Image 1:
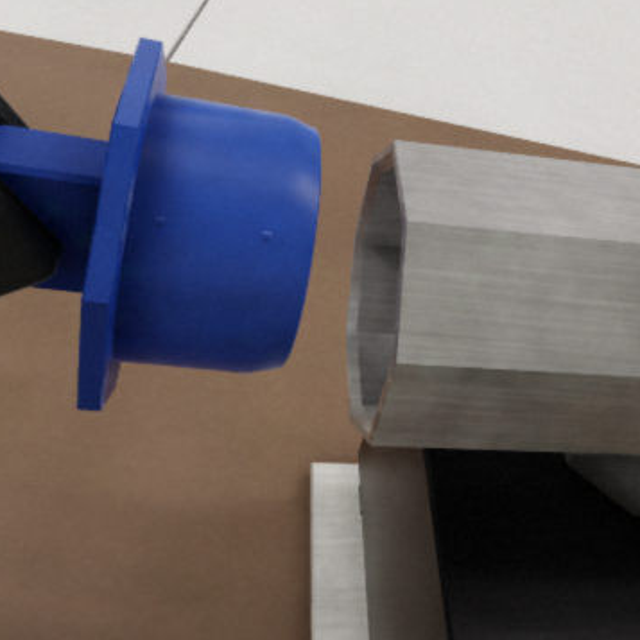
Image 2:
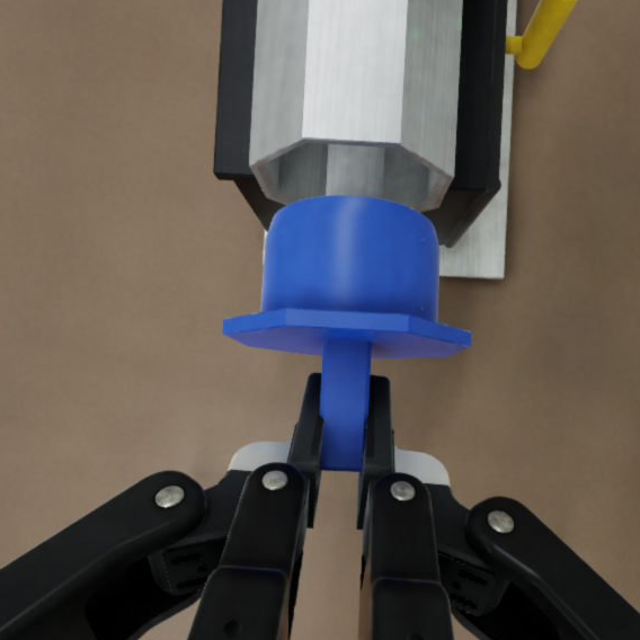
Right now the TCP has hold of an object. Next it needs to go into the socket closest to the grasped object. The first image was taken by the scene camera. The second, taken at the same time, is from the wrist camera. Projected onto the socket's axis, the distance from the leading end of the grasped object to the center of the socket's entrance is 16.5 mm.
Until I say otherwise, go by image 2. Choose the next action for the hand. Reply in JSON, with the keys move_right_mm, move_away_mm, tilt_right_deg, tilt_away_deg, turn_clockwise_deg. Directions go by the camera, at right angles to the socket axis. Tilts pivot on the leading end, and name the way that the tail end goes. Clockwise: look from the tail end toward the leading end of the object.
{"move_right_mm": -1.2, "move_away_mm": 11.2, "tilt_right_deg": 0, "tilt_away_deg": 4, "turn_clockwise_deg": 0}
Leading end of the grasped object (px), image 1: (296, 246)
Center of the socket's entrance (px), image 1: (370, 288)
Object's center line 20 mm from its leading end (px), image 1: (189, 232)
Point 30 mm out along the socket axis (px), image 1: (221, 277)
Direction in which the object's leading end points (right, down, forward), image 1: [0.96, 0.15, 0.25]
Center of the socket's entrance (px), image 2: (352, 188)
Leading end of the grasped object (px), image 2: (354, 231)
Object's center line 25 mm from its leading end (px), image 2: (349, 318)
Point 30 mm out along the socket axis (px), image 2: (347, 285)
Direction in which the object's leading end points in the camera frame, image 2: [0.05, -1.00, 0.08]
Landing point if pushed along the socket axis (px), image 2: (357, 173)
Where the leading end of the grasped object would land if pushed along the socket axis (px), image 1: (381, 253)
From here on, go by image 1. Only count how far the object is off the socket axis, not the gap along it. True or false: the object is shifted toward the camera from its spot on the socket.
True
